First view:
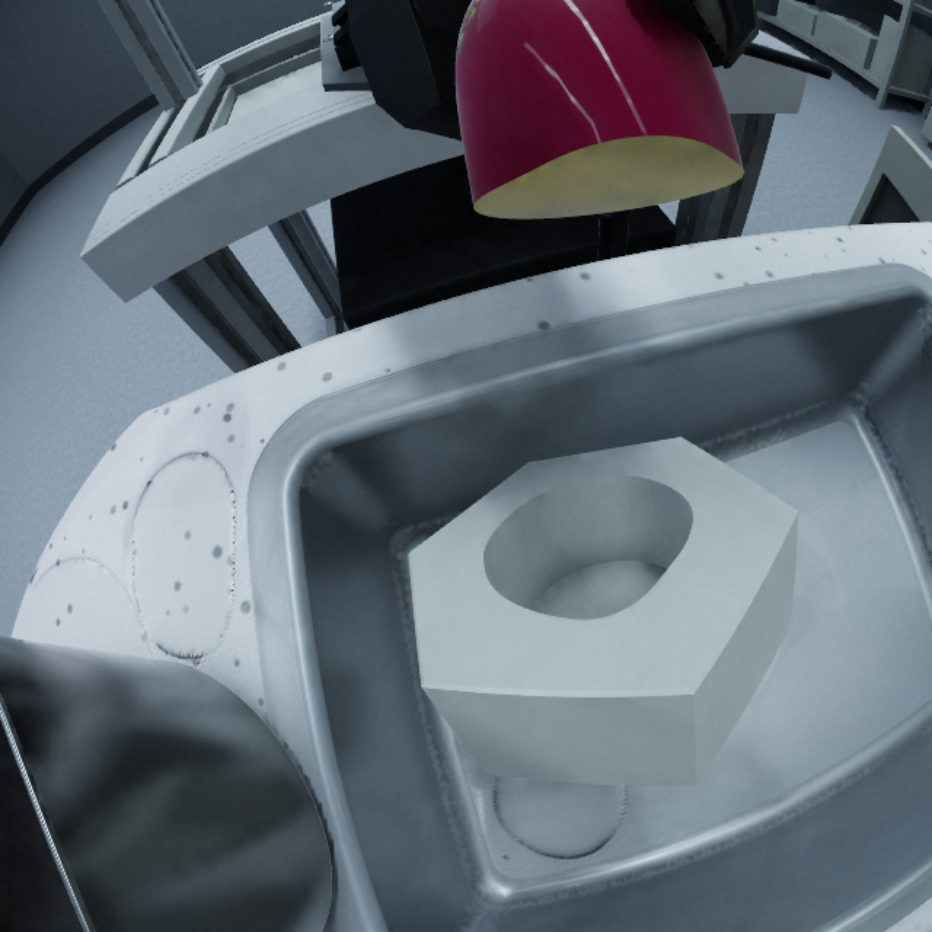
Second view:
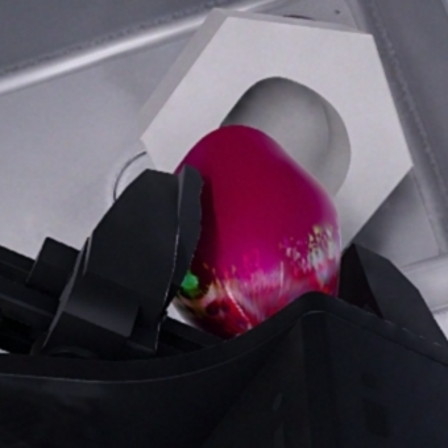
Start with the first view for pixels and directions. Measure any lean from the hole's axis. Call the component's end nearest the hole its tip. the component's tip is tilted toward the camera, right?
yes
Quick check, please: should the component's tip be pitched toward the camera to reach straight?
No
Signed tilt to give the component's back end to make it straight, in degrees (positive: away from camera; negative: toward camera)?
-9°
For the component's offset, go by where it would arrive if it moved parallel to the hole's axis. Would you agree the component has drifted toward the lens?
Yes
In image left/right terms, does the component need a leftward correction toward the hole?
Yes
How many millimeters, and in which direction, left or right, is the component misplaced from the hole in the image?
20.6 mm, right
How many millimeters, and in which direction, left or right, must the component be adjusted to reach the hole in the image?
20.6 mm, left
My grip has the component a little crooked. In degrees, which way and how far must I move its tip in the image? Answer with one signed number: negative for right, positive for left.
-8°
